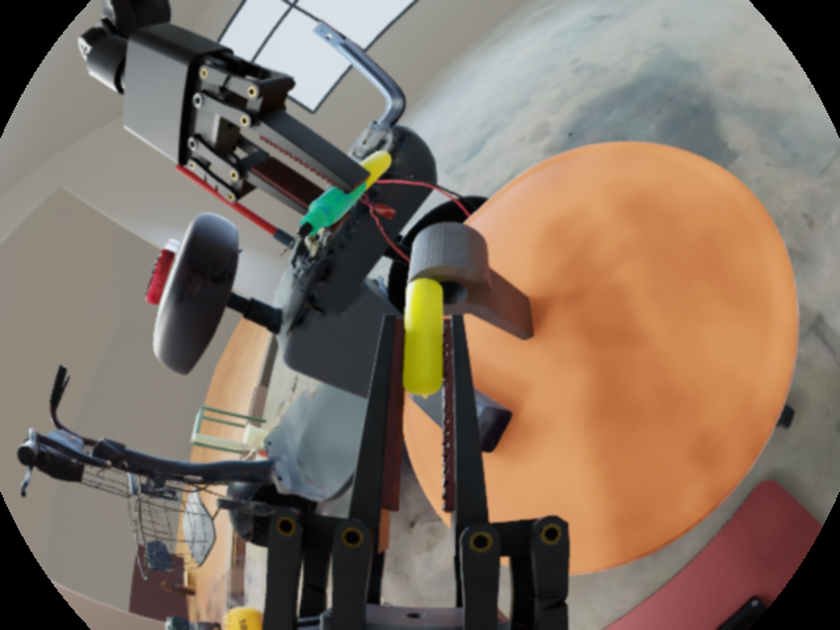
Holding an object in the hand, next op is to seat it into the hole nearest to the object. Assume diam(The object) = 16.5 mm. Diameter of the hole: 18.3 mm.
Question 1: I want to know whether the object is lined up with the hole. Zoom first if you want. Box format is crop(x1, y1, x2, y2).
crop(330, 220, 520, 410)
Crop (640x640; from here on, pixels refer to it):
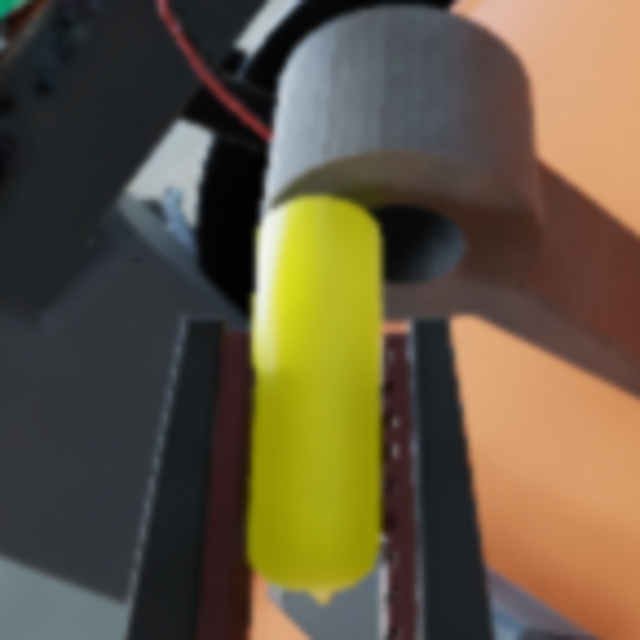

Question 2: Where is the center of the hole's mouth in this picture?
[400, 246]

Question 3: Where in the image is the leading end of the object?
[319, 233]

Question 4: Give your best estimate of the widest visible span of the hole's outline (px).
128 px

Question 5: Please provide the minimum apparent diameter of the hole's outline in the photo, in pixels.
79 px

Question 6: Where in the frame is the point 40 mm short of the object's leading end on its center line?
[313, 507]

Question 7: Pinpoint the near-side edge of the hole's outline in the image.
[405, 204]

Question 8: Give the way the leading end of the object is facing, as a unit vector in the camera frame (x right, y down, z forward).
[0.03, -0.84, 0.55]

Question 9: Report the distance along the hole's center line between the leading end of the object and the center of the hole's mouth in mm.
3.2 mm

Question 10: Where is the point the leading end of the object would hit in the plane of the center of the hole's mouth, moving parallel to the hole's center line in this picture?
[321, 215]

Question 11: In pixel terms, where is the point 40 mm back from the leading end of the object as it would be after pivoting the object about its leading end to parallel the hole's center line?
[292, 505]

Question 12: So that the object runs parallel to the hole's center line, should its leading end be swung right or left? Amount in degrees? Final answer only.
Right, 3°

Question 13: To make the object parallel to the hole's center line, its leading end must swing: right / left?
Right

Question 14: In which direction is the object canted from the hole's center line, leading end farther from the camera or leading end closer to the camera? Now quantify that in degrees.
0°

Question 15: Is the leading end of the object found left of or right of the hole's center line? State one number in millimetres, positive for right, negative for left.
-11.5

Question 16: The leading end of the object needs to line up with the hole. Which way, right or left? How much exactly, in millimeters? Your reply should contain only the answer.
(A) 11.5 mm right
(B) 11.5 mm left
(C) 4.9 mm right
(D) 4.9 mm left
A

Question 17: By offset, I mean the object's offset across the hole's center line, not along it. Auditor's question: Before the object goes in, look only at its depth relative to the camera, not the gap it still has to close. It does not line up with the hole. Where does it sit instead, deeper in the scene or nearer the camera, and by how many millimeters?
Nearer the camera, 5.7 mm

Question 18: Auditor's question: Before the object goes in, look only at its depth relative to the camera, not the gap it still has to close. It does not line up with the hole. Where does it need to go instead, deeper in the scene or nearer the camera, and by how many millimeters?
Deeper in the scene, 5.7 mm

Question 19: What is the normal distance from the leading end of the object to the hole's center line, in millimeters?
12.8 mm
